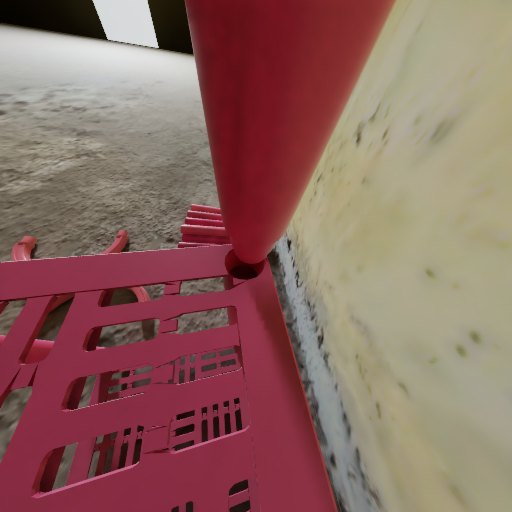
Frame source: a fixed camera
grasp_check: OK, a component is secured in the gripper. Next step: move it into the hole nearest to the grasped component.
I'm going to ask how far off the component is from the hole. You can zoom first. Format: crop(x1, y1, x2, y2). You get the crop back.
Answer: crop(130, 60, 360, 290)
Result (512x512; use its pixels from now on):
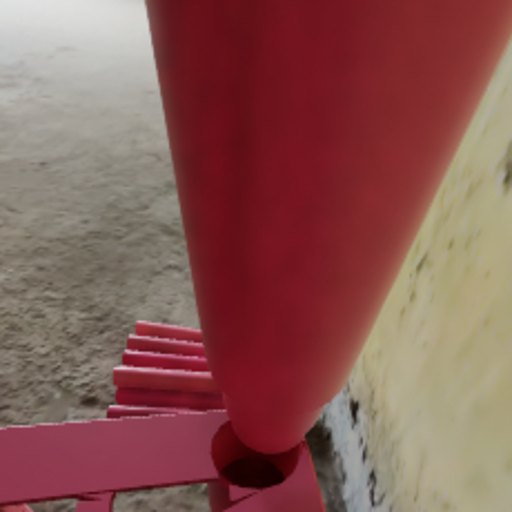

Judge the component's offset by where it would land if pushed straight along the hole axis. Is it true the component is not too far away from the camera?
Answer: No

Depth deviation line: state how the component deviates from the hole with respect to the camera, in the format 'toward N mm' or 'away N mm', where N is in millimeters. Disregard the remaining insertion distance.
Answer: away 4.5 mm

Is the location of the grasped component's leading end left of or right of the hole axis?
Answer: Right

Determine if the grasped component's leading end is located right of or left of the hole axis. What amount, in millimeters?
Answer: 2.4 mm right

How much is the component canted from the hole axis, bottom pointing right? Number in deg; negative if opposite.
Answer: 1

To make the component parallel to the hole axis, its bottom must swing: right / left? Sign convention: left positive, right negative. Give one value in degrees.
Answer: 1

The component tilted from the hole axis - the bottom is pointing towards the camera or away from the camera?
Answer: Away

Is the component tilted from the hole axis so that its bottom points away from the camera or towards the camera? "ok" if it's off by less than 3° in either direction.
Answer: Away
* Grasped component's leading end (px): (270,417)
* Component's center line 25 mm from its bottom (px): (280,348)
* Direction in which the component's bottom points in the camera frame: [-0.09, 0.41, 0.91]
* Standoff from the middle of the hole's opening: 7.2 mm
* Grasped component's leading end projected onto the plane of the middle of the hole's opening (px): (267,435)
